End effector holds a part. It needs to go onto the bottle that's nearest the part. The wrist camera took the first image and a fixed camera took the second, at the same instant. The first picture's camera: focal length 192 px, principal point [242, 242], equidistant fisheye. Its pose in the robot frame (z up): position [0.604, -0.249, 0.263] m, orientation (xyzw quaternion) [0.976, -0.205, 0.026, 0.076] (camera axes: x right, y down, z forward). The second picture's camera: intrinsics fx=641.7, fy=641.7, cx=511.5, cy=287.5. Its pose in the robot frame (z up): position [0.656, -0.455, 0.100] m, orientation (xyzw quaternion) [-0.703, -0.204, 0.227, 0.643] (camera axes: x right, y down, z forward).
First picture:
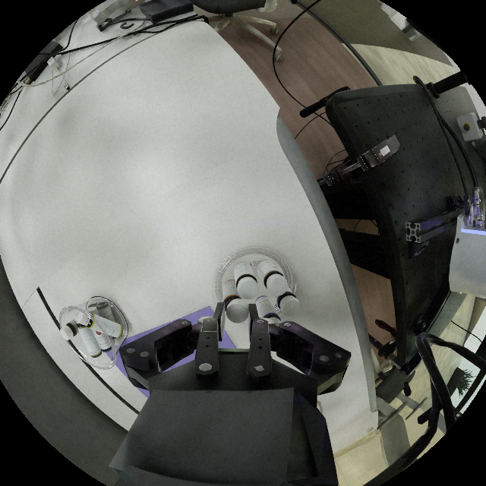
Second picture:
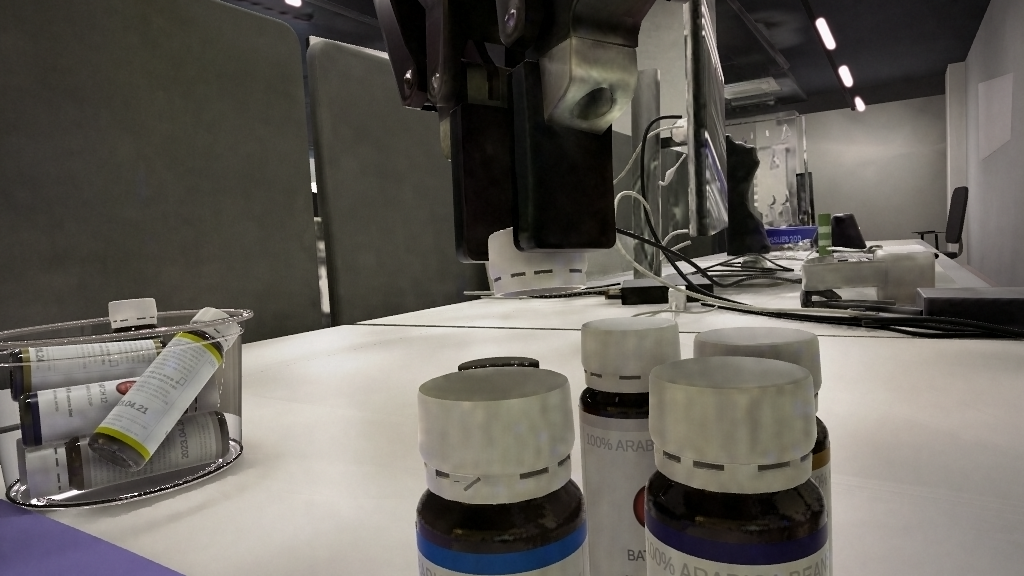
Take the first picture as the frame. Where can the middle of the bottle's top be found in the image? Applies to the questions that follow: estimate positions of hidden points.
[233, 309]
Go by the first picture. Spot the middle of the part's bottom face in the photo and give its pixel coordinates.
[238, 308]
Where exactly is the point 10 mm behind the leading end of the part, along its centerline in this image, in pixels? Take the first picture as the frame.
[237, 312]
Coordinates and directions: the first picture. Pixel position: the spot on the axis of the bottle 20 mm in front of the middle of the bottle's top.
[234, 318]
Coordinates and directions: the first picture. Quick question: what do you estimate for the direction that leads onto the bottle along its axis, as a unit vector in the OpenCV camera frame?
[-0.08, -0.14, 0.99]
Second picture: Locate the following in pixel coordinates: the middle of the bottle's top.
[498, 364]
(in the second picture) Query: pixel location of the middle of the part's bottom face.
[540, 291]
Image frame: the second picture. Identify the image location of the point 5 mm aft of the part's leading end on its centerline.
[538, 269]
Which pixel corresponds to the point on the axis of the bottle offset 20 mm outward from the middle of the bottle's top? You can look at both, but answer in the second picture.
[493, 275]
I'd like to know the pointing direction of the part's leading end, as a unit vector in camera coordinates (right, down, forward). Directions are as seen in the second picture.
[0.09, 0.99, -0.09]
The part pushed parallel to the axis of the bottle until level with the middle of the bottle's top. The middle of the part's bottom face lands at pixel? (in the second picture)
[544, 360]
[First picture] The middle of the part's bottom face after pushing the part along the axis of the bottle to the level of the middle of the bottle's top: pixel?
[237, 301]
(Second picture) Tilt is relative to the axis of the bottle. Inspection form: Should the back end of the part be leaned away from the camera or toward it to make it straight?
The back end should be leaned 9° toward the camera.
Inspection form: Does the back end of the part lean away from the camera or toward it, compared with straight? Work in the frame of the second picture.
The back end leans 9° away from the camera.
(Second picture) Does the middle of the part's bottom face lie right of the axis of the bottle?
Yes
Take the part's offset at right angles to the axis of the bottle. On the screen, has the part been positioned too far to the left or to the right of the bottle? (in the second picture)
It has been positioned too far to the right.
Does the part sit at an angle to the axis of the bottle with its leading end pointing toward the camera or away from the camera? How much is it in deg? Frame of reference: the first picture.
4 deg away
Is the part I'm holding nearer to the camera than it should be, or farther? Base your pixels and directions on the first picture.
It's nearer than it should be.
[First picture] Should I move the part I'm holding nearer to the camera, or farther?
I should move it farther.
